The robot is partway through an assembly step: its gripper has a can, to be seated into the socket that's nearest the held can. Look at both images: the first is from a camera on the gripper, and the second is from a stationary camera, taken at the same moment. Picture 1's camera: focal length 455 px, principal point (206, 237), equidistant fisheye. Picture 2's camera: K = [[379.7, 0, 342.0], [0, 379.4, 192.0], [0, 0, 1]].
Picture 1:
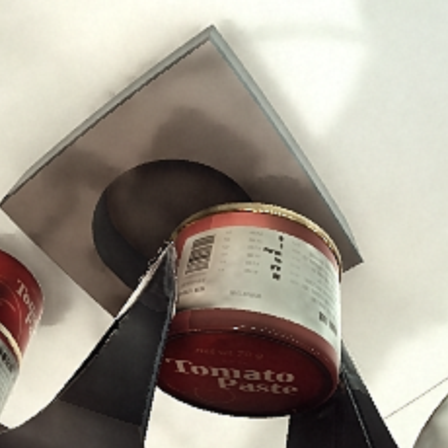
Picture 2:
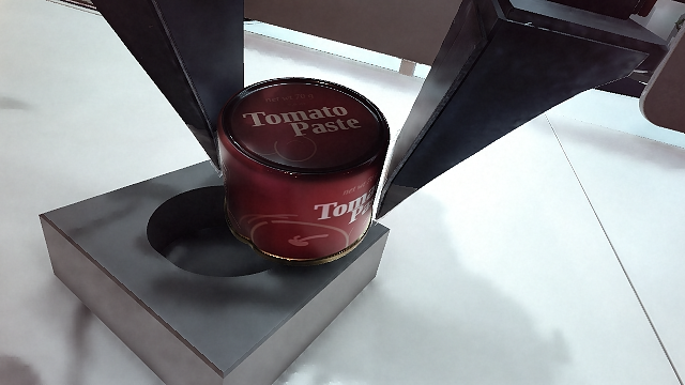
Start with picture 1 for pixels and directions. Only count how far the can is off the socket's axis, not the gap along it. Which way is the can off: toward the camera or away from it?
Away from the camera, 3.3 mm.
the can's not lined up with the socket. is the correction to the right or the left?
to the left
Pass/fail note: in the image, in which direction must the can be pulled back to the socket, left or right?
Left
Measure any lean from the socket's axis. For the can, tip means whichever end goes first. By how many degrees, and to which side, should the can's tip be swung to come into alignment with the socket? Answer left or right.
8 degrees, left
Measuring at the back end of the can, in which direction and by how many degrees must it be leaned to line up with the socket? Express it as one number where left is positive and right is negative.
-8°
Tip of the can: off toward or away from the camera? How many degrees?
Toward, 13°
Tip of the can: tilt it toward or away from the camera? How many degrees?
Away, 13°
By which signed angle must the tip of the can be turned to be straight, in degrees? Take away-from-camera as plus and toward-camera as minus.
+13°
